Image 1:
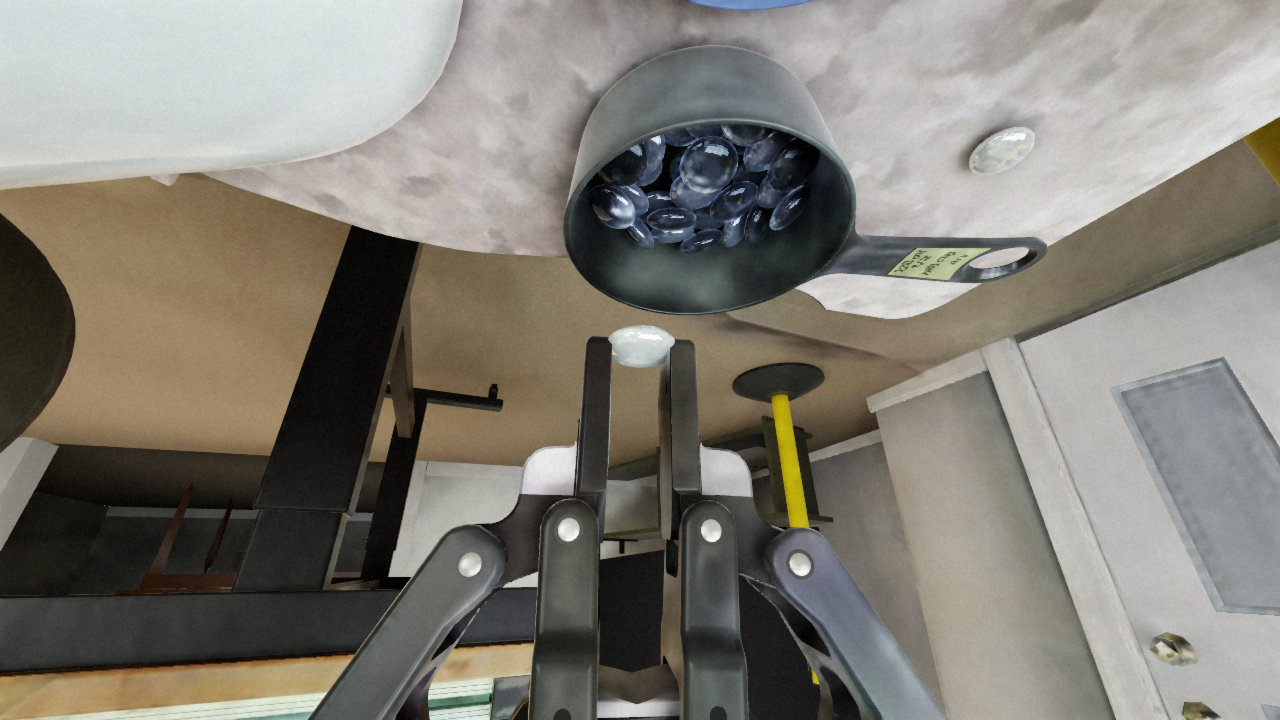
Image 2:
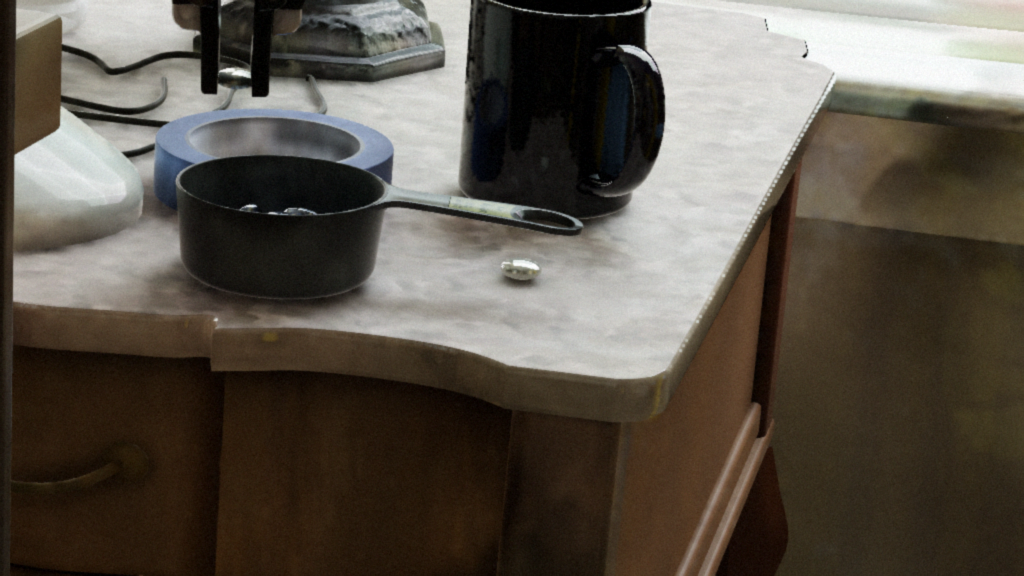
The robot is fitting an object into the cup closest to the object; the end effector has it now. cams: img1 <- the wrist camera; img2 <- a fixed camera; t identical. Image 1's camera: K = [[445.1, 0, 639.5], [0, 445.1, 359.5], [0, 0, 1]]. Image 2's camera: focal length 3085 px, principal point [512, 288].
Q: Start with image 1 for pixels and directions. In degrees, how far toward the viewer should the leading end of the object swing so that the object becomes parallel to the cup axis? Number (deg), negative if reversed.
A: 0
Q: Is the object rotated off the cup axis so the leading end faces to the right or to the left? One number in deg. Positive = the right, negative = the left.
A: 1
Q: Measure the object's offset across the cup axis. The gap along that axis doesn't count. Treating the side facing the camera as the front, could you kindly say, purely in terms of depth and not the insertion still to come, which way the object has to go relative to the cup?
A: Toward the back
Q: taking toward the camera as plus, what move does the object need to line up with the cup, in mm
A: -12.5 mm
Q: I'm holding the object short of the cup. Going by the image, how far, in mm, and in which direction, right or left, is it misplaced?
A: 19.2 mm, left
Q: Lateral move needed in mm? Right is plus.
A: 19.2 mm
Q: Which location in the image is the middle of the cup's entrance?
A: [704, 243]
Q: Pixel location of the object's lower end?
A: [640, 333]
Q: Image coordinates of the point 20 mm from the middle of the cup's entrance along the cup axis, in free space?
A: [709, 297]
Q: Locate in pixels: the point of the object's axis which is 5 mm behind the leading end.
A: [640, 351]
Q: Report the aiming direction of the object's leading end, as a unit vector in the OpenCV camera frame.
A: [0.00, -0.90, 0.43]
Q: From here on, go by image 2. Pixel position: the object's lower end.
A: [236, 87]
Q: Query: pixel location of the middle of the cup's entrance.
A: [282, 184]
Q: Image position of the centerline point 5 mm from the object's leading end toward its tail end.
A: [236, 75]
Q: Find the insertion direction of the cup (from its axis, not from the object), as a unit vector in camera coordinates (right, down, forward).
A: [-0.08, 0.95, 0.32]
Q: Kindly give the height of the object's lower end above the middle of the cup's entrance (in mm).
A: 37.5 mm
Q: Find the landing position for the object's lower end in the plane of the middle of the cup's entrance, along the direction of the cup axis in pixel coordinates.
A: [231, 175]
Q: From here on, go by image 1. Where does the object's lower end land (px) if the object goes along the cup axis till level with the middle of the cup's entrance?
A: [638, 220]
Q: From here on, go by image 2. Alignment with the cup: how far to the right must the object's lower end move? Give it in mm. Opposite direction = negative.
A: 21.0
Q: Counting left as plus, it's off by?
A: 21.0 mm
